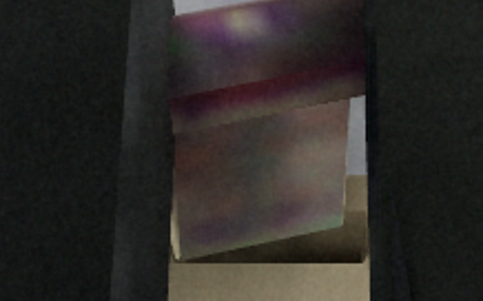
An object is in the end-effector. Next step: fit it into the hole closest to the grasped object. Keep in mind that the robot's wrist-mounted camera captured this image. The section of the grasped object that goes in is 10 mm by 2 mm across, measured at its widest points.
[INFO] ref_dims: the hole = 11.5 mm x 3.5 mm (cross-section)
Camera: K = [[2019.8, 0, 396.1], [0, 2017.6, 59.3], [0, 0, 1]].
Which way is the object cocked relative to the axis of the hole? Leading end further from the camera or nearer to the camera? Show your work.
If it were straight, the object would be seen about 28° from end-on
It's seen about 31° from end-on
Its rear end leans 31 - 28 = 3° further from the camera, so its leading end points nearer to the camera
Answer: Nearer
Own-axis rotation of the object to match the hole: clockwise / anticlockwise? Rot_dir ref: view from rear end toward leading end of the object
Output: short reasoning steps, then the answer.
Across its leading end, its midline runs from [173, 249] to [340, 214]
Matched to the hole, that would run from [171, 232] to [343, 231]
So it's rolled about 14° anticlockwise
Answer: Clockwise
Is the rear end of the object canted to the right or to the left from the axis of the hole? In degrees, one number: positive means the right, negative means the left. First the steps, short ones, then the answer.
Leading end at [257, 231]
20 mm back along its center line: [255, 28]
If it were straight, that would be at [260, 41]
The difference has a component of 5.4 px to the left
At about 20.0 px/mm, that's 5.4 / 20.0 = 0.3 mm
Its rear end leans asin(0.3 / 20) = 1° that way, so its leading end points to the right
Answer: -1
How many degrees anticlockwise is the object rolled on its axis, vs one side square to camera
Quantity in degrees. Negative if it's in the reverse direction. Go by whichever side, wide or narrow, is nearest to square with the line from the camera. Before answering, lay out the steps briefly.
Across its leading end, its midline runs from [173, 249] to [340, 214]
Square to the camera, that would run from [171, 233] to [343, 230]
So it's rolled about 13° anticlockwise
Answer: 13
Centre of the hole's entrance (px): [269, 237]
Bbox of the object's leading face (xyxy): [169, 199, 345, 264]
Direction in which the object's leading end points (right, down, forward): [-0.05, 0.58, 0.81]
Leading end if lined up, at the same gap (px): [269, 229]
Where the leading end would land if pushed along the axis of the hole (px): [257, 239]
